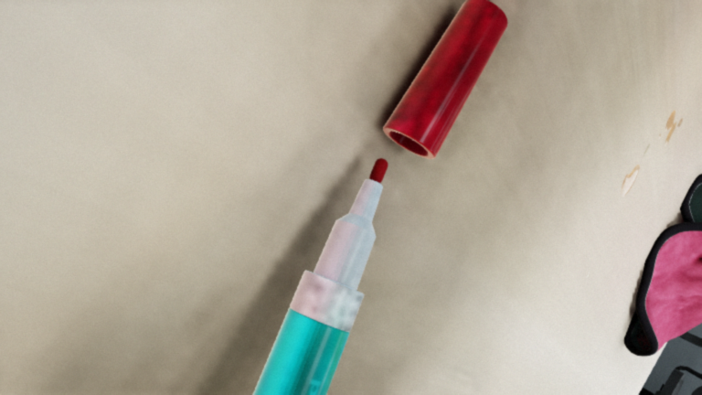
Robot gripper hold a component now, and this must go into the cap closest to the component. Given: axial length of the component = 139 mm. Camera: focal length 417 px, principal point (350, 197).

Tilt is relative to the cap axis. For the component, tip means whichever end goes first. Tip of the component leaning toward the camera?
No

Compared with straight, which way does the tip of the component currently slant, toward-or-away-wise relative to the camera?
Away from the camera

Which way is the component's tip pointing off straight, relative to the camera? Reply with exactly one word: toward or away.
away

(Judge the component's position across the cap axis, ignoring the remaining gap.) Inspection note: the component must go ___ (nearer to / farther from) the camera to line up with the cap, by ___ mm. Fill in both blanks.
Farther from, 6 mm

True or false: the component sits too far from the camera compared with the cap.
False

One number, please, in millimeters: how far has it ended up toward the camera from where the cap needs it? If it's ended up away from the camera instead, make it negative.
+6 mm

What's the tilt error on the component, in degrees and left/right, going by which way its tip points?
9° left

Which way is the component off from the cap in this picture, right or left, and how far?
Left, 4 mm

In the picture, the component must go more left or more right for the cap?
More right
